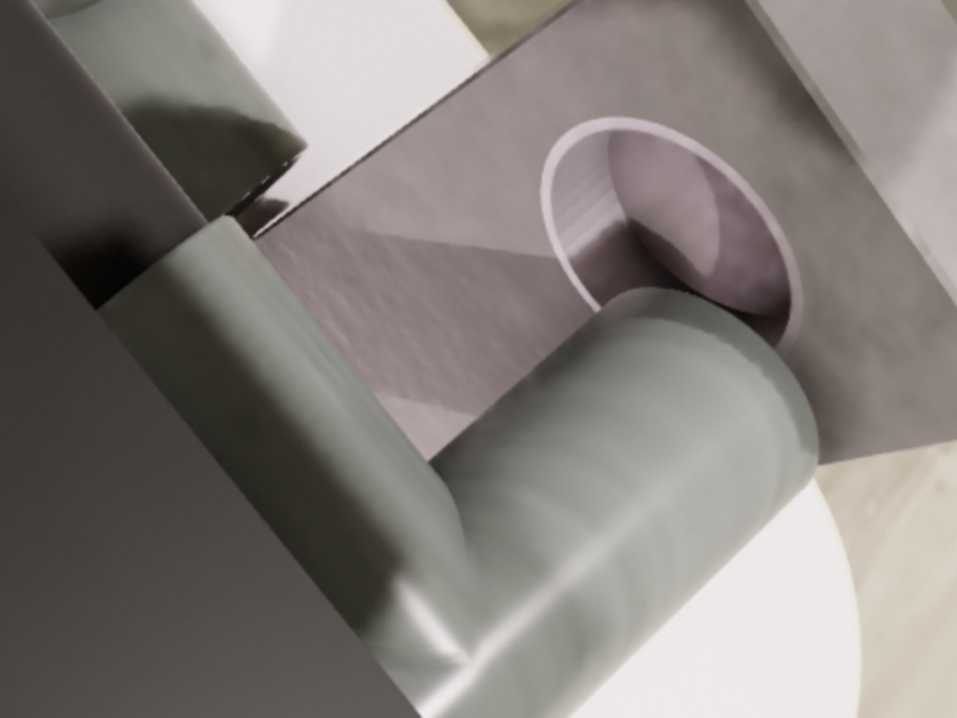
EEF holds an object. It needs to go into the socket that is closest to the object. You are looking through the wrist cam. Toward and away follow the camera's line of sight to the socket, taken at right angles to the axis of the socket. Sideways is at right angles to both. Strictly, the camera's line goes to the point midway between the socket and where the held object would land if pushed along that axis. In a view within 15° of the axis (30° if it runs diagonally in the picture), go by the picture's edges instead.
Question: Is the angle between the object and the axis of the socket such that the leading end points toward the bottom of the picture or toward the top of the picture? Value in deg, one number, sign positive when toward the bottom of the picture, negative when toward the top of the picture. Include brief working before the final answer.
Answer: Leading end at (704, 395)
50 mm back along its center line: (414, 664)
If it were straight, that would be at (419, 669)
The difference has a component of 6.9 px toward the top of the picture
At about 9.16 px/mm, that's 6.9 / 9.16 = 0.8 mm
Its tail end leans asin(0.8 / 50) = 1° that way, so its leading end points toward the bottom of the picture
Answer: 1
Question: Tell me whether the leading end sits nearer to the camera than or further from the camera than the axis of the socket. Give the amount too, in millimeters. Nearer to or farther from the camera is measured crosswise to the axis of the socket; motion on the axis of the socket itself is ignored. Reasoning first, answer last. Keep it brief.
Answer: Leading end at (704, 395), socket at (664, 253)
Gap along the axis ≈ 2.3 mm
Pushed straight in, it lands at (715, 383)
Its miss has a component of 57.1 px further from the camera
Scale that way ≈ 5.28 px/mm
Offset = 57.1 / 5.28 = 10.8 mm
Answer: Further, 10.8 mm
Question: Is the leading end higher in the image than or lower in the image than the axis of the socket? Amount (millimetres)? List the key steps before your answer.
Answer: Leading end at (704, 395), socket at (664, 253)
Gap along the axis ≈ 2.3 mm
Pushed straight in, it lands at (715, 383)
Its miss has a component of 130.3 px toward the bottom of the picture
Scale that way ≈ 8.64 px/mm
Offset = 130.3 / 8.64 = 15.1 mm
Answer: Lower, 15.1 mm
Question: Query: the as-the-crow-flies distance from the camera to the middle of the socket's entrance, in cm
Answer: 19.2 cm
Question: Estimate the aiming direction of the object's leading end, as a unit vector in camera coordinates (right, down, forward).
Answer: [0.73, -0.63, 0.26]
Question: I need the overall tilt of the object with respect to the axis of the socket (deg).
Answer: 1°
